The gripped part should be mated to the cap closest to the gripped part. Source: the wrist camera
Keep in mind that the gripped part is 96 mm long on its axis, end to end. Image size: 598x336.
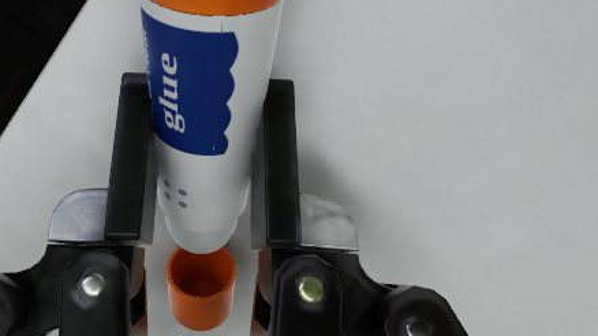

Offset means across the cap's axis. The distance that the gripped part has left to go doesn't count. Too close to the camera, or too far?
Too close.
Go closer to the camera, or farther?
Farther.
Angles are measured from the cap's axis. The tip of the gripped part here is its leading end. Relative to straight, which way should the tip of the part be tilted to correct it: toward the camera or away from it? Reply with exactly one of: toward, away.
toward
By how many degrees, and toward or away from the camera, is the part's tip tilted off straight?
7 degrees, away from the camera.
